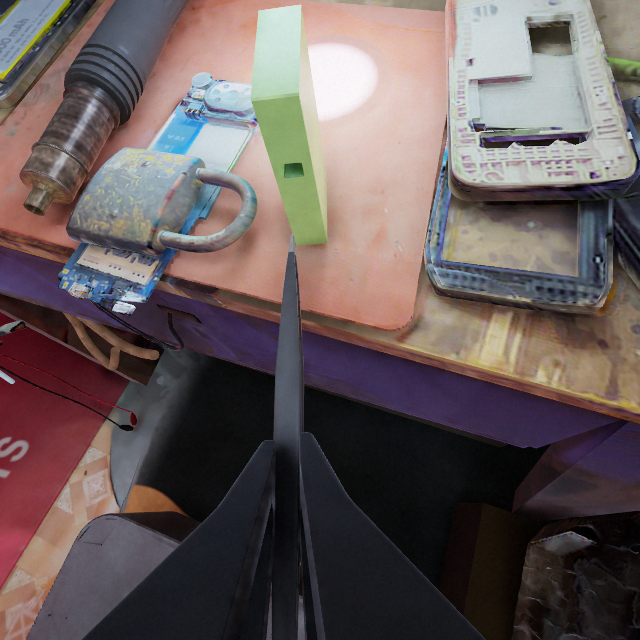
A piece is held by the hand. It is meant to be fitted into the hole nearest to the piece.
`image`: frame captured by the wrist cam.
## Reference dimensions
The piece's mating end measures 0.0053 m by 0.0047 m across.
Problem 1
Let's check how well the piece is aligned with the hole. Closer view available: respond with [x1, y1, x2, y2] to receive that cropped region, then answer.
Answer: [200, 130, 400, 330]
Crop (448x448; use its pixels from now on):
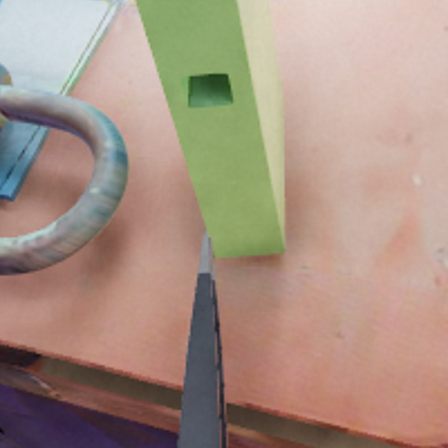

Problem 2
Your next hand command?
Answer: Tilt the piece's back end 5 degrees nearer to the camera, pivoting on its leading end. Turn it 6 degrees clockwise, as seen from its back end. Shift the piece 2.2 mm nearer to the camera. Then guide it straight in.

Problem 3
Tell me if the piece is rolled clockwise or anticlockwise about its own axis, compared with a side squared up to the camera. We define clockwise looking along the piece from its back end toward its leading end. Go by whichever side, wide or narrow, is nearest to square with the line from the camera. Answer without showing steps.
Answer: Anticlockwise
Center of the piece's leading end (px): [207, 234]
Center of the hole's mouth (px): [207, 90]
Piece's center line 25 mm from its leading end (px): [204, 398]
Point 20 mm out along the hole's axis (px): [204, 198]
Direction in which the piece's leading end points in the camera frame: [0.00, -0.95, 0.33]
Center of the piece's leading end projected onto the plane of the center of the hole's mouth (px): [211, 101]
